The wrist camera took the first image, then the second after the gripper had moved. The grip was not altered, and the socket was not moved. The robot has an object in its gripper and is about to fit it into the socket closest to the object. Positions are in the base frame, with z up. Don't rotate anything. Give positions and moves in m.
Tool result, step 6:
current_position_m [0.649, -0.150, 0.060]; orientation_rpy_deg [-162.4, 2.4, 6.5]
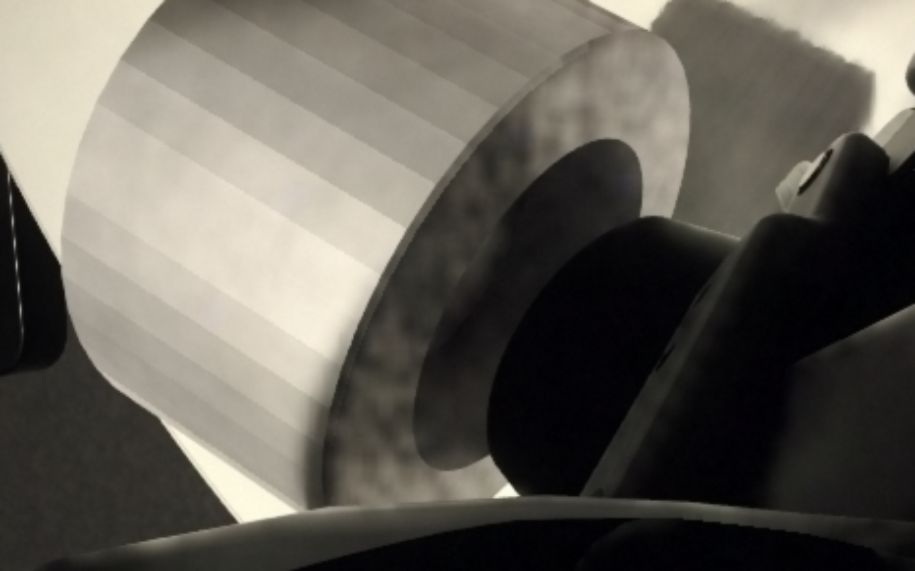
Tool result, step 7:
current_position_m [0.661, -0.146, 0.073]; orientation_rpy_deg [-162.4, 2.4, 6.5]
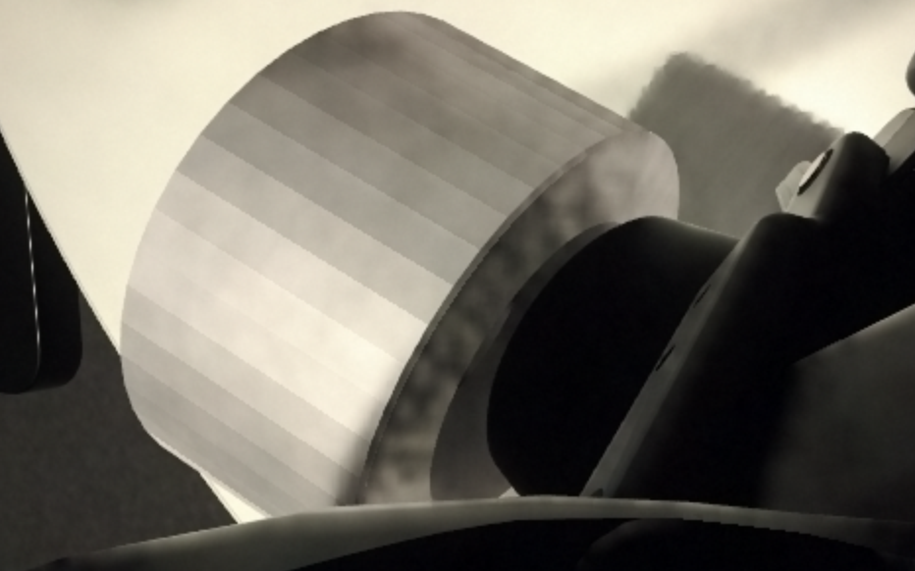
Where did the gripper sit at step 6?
[0.649, -0.150, 0.060]
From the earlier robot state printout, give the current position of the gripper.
[0.661, -0.146, 0.073]
